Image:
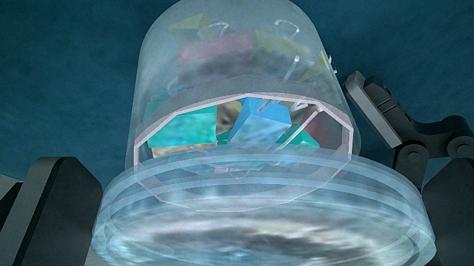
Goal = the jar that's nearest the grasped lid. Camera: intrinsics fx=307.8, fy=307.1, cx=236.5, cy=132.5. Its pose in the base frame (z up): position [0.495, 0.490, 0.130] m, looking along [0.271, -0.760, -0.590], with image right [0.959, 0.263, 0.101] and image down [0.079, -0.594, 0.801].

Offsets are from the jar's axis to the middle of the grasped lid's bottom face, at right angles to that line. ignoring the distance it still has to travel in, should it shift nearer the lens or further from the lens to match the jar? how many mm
further from the lens, 12 mm
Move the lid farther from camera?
Yes
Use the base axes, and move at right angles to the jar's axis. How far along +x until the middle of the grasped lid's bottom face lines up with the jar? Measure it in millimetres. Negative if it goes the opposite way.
2
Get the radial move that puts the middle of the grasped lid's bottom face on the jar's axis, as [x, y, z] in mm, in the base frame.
[2.4, -11.6, 0.0]
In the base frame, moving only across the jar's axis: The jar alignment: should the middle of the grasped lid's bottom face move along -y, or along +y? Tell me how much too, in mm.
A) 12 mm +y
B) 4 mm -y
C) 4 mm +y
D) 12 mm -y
D
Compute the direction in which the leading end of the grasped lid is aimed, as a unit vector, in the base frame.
[0.13, 0.04, -0.99]
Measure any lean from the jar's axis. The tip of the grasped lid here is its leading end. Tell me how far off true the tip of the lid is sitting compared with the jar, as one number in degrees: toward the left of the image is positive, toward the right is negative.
-7.7°
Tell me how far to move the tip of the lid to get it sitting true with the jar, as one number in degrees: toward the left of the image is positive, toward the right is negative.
7.7°
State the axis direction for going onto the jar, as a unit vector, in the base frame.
[0.00, 0.00, -1.00]
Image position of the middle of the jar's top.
[244, 169]
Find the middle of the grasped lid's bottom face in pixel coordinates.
[257, 226]
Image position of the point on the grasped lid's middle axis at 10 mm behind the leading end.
[257, 257]
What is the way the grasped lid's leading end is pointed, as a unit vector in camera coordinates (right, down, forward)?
[0.03, -0.80, 0.59]
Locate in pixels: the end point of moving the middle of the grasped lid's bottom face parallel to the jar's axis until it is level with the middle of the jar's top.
[246, 154]
